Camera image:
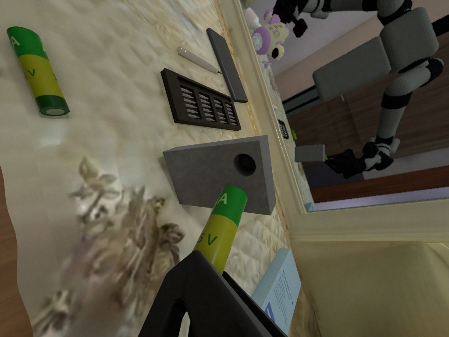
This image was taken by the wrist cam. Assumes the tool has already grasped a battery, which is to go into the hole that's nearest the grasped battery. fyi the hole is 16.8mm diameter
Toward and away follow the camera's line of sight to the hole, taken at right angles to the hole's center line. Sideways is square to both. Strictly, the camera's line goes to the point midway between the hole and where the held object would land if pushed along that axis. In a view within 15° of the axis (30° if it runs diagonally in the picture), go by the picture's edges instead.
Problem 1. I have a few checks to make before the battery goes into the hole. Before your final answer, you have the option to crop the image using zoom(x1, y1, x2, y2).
zoom(160, 130, 330, 300)
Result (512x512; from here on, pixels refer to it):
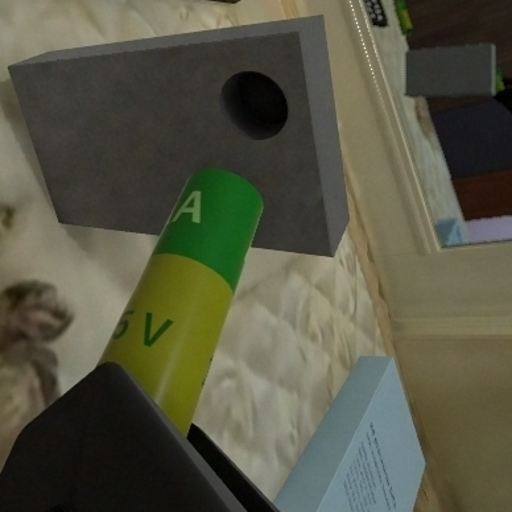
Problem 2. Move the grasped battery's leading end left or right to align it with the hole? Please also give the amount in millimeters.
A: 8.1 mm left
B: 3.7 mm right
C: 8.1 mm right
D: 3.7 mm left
A
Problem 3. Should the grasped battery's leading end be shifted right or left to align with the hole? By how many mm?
Left, 8.1 mm
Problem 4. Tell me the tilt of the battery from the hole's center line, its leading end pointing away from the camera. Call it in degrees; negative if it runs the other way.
-12
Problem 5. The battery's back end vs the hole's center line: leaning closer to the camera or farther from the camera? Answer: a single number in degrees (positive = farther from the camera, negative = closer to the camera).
+12
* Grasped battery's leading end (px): [226, 189]
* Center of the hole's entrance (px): [252, 106]
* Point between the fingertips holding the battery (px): [114, 427]
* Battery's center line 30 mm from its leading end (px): [157, 357]
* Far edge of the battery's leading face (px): [207, 204]
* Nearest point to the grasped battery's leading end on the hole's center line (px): [189, 163]
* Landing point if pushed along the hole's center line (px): [283, 126]
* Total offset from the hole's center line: 8.3 mm
